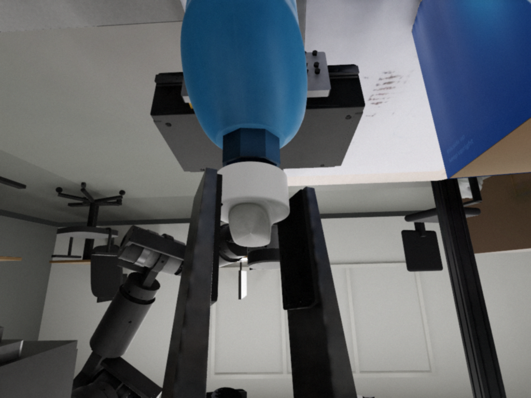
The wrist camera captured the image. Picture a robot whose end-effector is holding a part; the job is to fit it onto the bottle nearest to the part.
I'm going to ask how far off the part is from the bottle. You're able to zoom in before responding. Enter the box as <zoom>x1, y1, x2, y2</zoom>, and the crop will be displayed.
<zoom>160, 110, 310, 260</zoom>
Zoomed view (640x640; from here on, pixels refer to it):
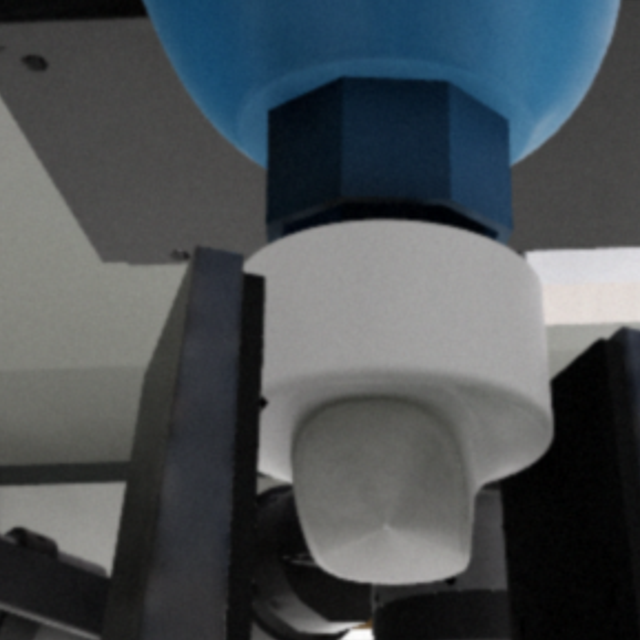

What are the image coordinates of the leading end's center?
(389, 299)

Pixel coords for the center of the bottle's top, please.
(387, 246)

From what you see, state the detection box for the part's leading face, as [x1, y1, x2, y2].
[235, 219, 541, 362]

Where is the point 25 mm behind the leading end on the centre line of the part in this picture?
(386, 534)

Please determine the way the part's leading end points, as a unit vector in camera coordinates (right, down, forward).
[-0.01, -0.92, 0.40]

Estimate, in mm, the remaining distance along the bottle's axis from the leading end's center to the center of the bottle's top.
6 mm

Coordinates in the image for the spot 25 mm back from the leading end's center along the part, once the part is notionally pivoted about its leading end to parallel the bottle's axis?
(392, 542)

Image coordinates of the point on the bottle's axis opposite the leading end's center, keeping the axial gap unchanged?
(388, 299)

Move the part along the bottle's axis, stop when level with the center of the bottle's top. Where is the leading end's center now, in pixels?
(388, 246)

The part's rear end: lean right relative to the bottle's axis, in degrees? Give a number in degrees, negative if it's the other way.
-1

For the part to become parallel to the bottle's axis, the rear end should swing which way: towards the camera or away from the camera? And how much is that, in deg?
away, 8 deg

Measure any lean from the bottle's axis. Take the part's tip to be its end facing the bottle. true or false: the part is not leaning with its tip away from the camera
false
